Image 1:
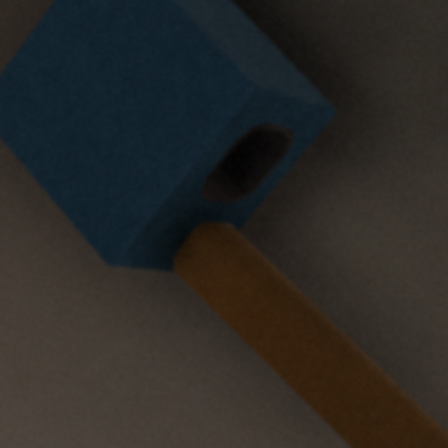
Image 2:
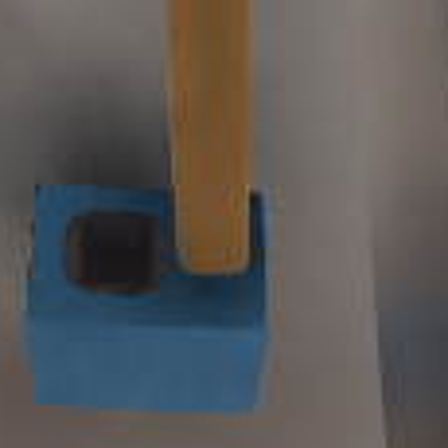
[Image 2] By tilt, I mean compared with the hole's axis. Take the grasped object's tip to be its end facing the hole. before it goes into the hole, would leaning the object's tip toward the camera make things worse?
yes
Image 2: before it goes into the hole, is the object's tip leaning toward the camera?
yes
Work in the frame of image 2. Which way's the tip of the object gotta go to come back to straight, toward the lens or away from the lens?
Away
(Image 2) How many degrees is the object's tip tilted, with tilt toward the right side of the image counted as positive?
4°
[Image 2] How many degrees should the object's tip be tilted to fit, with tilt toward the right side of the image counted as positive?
-4°
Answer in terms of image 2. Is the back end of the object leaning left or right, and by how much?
Left, 4°
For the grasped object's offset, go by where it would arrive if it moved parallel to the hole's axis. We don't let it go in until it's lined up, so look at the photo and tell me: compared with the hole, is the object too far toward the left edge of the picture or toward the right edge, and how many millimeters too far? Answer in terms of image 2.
Toward the right edge, 10 mm
